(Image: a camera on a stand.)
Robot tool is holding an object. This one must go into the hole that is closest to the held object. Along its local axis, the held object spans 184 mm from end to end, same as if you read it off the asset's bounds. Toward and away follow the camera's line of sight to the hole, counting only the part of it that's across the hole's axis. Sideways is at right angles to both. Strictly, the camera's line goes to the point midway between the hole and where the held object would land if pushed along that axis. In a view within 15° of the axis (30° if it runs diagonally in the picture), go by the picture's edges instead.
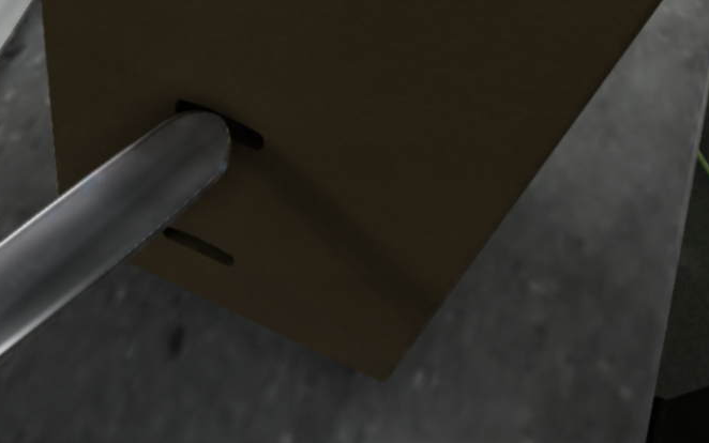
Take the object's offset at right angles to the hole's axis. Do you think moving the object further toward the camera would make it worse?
Yes
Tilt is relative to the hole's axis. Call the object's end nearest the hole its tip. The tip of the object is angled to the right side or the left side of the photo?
It is angled to the right side.
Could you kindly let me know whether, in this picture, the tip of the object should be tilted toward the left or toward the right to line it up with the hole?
The tip should be tilted toward the left.
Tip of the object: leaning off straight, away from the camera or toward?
Toward
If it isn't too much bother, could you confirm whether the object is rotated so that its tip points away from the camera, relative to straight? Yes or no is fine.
No
